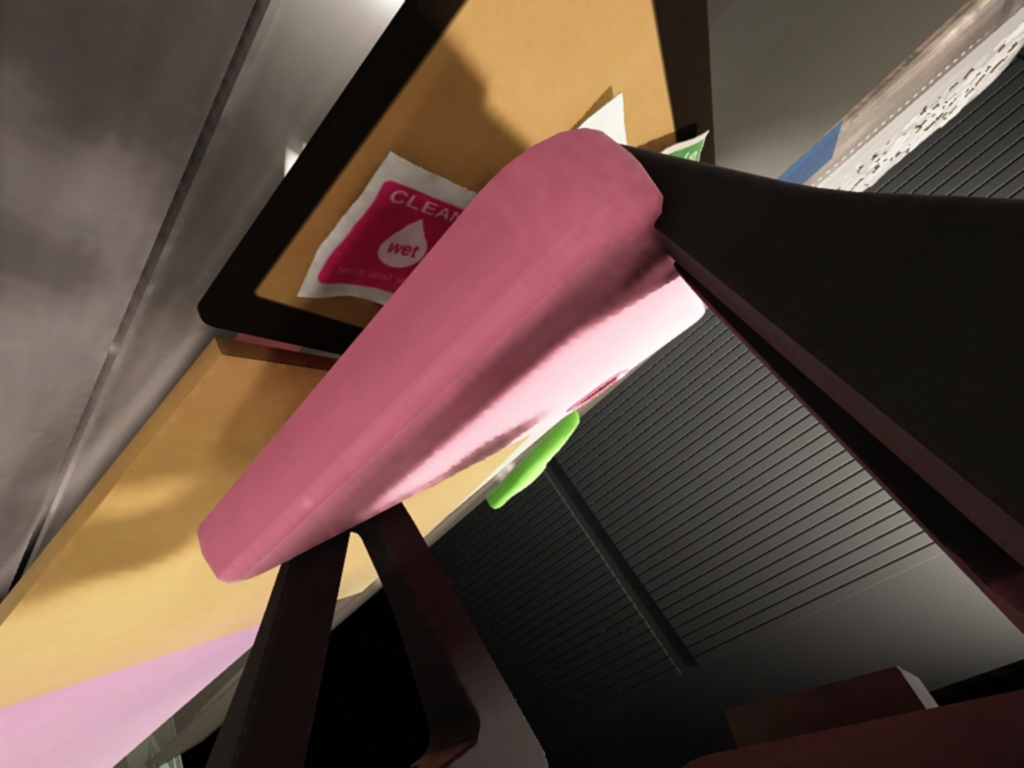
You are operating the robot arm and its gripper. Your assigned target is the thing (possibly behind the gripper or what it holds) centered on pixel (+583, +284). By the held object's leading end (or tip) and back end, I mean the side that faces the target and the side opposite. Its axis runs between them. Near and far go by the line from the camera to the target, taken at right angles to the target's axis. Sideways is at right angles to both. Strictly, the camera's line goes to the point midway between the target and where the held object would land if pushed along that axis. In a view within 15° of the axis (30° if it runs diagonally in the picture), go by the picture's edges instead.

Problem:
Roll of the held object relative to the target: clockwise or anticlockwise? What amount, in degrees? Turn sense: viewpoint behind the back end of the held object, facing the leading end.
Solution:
6.9° anticlockwise
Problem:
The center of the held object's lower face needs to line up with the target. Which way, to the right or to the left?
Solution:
Right
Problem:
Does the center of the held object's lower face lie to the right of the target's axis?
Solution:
No
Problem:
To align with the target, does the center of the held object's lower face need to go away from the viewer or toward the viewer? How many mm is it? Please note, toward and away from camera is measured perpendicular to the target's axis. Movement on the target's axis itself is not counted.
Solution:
15.7 mm away
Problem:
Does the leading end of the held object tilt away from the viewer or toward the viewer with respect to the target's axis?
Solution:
Toward
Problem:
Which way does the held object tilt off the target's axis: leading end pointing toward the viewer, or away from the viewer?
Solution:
Toward
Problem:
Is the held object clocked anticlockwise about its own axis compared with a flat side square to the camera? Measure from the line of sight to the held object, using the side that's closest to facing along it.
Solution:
Yes
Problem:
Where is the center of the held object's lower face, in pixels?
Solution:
(550, 362)
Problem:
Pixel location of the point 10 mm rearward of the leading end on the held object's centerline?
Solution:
(570, 391)
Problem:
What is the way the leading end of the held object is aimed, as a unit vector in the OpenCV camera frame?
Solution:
[-0.56, -0.81, 0.20]
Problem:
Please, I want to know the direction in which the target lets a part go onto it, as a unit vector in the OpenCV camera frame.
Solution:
[-0.53, -0.76, 0.38]
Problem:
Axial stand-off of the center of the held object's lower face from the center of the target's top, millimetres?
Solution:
19.8 mm
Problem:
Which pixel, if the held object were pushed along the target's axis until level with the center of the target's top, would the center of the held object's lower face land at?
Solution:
(513, 315)
